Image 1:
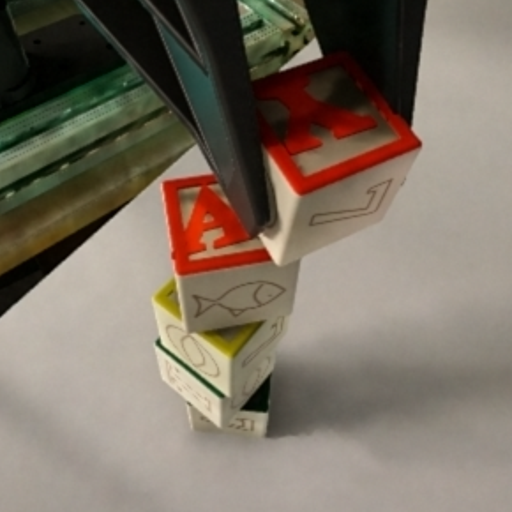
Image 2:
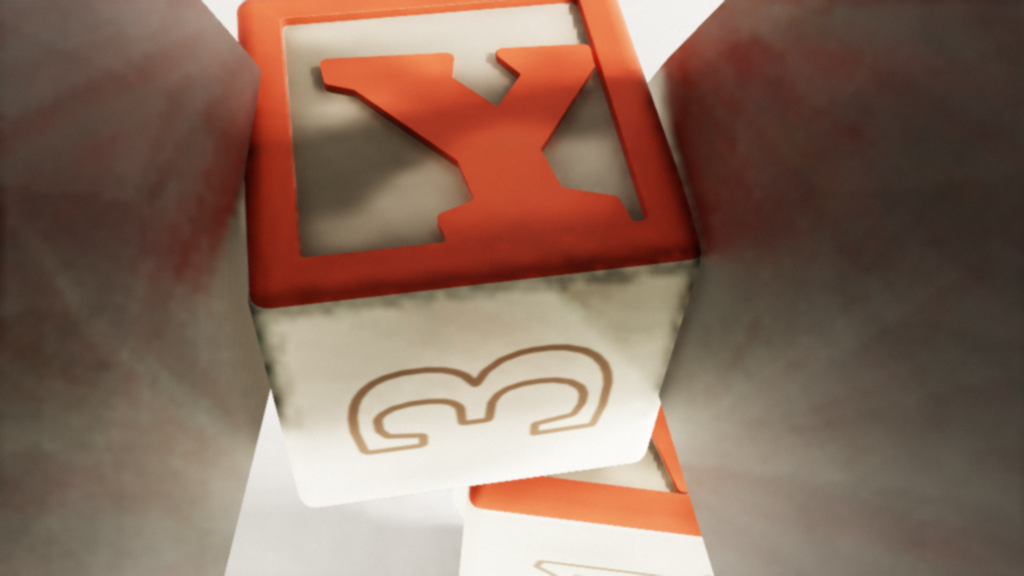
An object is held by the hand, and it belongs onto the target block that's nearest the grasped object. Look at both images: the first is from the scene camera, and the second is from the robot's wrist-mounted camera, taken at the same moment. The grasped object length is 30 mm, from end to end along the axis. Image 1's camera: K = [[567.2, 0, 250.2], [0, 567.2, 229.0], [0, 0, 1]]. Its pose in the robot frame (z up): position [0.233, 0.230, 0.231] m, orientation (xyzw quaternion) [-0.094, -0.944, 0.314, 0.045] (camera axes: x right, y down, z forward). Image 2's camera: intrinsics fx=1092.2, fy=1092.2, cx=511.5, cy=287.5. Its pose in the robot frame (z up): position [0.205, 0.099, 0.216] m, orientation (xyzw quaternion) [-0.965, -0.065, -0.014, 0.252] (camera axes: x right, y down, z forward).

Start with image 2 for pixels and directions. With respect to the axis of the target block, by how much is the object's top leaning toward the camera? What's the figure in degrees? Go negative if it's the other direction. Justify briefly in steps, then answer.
If it were straight, the object would be seen about 26° from end-on
It's seen about 33° from end-on
Its top leans 33 - 26 = 7° away from the camera, so its leading end points toward the camera
So: -7
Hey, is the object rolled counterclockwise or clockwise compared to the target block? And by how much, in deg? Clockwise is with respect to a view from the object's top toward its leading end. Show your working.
Across its leading end, its midline runs from (290, 364) to (609, 325)
Matched to the target block, that would run from (294, 325) to (613, 363)
So it's rolled about 16° counterclockwise
So: 16° counterclockwise
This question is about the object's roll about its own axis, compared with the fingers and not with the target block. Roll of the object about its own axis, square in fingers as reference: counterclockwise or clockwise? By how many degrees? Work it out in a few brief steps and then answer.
Across its leading end, its midline runs from (290, 364) to (609, 325)
Square in the fingers, that would run from (290, 347) to (612, 342)
So it's rolled about 7° counterclockwise
So: 7° counterclockwise
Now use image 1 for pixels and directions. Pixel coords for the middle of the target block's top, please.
(228, 214)
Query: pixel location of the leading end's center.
(300, 197)
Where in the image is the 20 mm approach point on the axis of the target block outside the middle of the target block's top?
(227, 157)
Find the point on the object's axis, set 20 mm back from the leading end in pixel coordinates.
(315, 146)
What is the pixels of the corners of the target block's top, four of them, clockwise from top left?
(158, 178), (274, 162), (304, 255), (173, 276)
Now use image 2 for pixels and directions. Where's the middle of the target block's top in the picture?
(645, 375)
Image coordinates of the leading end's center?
(453, 344)
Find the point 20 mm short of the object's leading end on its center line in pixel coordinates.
(453, 206)
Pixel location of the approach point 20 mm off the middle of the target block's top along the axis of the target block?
(687, 270)
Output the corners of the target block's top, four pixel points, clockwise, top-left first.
(506, 220), (802, 260), (806, 553), (464, 506)
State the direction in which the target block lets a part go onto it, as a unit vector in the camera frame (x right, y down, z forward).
[-0.06, 0.48, 0.87]
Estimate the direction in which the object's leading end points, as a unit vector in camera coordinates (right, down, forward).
[-0.04, 0.59, 0.81]
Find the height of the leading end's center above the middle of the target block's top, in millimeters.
2.0
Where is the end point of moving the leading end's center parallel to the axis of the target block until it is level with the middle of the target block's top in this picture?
(453, 354)
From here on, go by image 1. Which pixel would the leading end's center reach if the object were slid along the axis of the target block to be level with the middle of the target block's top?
(300, 202)
